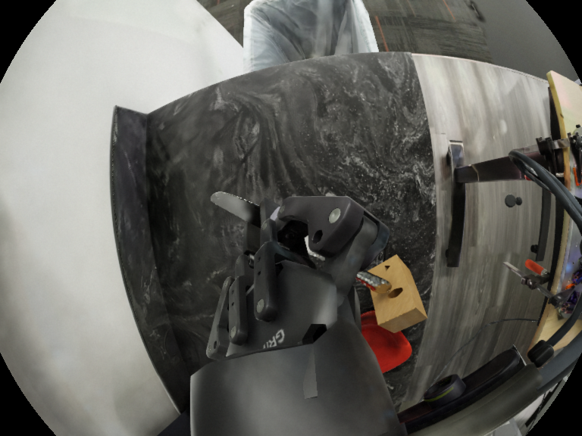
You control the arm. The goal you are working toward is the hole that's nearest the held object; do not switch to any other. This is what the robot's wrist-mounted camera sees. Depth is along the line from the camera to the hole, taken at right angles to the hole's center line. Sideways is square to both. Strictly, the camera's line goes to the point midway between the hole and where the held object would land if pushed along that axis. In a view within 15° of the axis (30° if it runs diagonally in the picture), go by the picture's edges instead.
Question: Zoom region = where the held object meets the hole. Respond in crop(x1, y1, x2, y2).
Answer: crop(340, 240, 440, 340)
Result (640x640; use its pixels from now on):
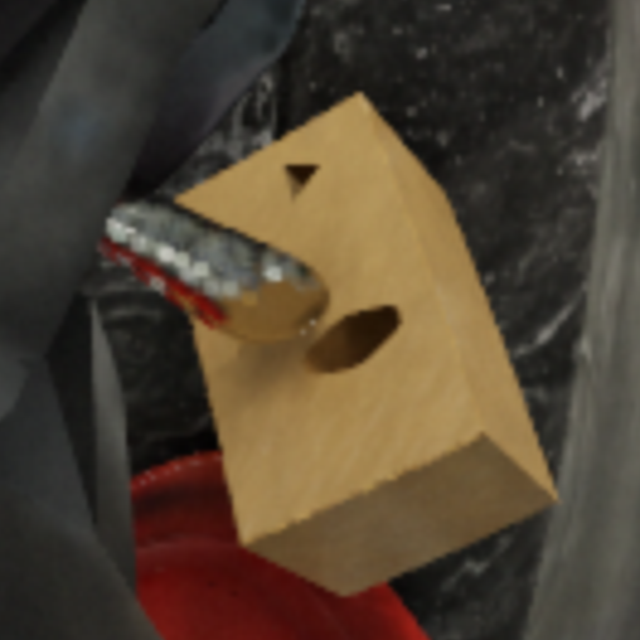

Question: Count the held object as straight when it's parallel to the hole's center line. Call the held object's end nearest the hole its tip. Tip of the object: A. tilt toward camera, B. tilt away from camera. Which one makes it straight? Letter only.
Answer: B

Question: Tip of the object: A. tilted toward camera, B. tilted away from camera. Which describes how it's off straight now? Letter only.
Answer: A

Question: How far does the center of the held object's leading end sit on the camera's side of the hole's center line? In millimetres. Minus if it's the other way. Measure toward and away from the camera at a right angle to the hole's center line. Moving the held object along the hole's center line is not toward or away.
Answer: -5.9

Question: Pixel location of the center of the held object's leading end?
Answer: (305, 322)

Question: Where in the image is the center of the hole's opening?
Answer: (351, 340)

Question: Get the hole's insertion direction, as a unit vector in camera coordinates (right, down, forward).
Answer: [0.70, 0.56, 0.43]

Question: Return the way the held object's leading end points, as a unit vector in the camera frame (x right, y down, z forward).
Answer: [0.78, 0.49, 0.39]

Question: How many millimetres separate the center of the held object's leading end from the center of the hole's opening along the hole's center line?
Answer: 9.3 mm

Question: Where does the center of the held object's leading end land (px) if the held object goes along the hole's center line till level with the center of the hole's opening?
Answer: (323, 337)

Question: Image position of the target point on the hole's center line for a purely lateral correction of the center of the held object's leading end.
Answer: (333, 325)
